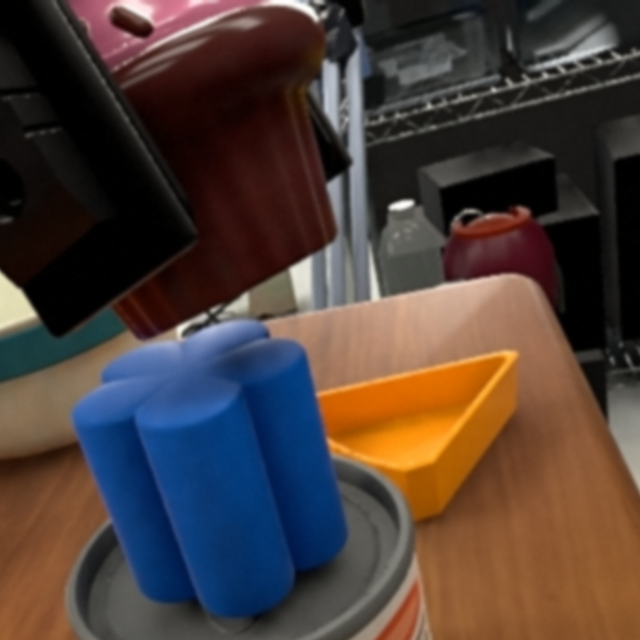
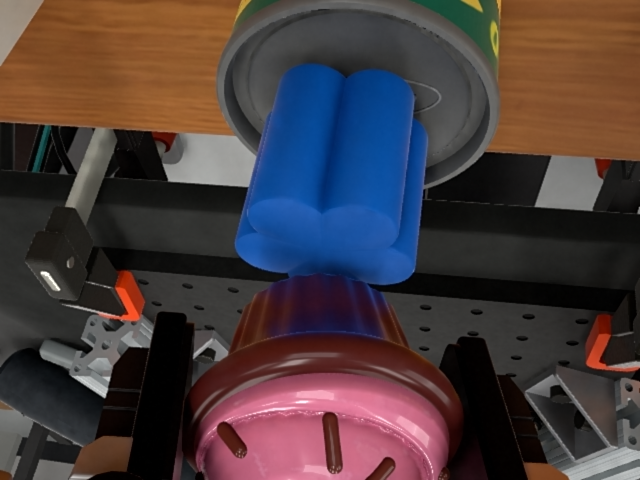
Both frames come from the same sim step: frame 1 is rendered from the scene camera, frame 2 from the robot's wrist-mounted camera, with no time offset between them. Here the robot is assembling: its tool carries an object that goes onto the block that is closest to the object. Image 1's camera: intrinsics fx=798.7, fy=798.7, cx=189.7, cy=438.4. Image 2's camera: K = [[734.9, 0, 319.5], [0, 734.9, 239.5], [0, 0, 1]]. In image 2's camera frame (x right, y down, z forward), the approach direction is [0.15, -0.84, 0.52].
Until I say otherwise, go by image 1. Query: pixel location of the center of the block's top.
(184, 369)

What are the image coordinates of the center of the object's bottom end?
(238, 290)

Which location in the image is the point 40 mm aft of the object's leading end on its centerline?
(106, 31)

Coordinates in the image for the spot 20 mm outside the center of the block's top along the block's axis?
(146, 249)

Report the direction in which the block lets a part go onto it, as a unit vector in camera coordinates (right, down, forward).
[0.28, 0.85, 0.44]

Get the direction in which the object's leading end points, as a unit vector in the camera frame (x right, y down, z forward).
[0.47, 0.87, 0.17]

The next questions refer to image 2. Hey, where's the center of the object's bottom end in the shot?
(317, 326)

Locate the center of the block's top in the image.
(323, 252)

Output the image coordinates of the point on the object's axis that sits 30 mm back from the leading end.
(322, 453)

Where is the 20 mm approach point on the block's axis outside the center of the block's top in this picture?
(307, 341)

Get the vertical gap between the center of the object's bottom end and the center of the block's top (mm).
11.0 mm

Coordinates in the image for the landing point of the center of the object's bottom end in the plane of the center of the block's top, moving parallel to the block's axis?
(325, 280)

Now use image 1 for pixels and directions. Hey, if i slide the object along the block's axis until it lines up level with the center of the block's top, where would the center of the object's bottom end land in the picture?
(256, 357)

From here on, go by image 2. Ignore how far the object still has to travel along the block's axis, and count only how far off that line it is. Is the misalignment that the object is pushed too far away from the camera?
Yes

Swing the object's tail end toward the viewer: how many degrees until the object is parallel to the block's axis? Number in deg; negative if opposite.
-17

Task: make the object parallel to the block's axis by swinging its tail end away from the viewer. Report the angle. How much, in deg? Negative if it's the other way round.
+17

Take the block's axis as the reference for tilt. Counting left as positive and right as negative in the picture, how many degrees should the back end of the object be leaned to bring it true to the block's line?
9°

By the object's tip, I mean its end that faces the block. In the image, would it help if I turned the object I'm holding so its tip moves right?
Yes

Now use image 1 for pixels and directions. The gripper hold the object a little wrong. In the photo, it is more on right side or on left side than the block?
Right side

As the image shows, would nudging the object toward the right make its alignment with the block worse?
Yes
